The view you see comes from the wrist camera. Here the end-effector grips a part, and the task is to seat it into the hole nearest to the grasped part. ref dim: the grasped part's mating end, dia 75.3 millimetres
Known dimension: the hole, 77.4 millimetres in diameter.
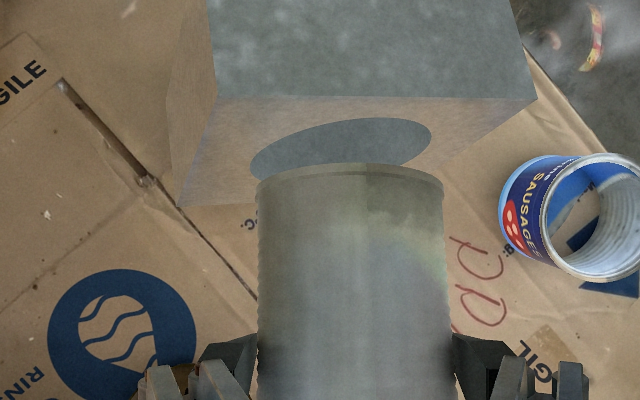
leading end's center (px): (348, 193)
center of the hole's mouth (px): (340, 156)
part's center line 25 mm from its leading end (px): (349, 254)
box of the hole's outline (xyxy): [249, 117, 431, 186]
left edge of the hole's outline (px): (251, 173)
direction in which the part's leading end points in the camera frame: [0.00, -0.96, 0.28]
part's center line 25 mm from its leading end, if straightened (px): (359, 253)
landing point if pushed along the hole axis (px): (340, 150)
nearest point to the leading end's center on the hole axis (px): (348, 198)
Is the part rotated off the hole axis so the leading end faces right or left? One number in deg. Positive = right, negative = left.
9
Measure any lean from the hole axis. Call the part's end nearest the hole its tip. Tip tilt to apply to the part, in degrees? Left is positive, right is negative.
+9°
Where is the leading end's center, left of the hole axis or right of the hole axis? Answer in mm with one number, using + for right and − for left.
0.5
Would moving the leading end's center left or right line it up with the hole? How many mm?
0.5 mm left
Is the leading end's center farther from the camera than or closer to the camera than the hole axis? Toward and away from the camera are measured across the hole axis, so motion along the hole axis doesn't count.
closer
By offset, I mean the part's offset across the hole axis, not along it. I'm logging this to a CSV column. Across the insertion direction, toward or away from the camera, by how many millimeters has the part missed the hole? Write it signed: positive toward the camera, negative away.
7.1
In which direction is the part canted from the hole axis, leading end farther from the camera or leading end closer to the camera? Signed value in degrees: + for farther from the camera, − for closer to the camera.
1
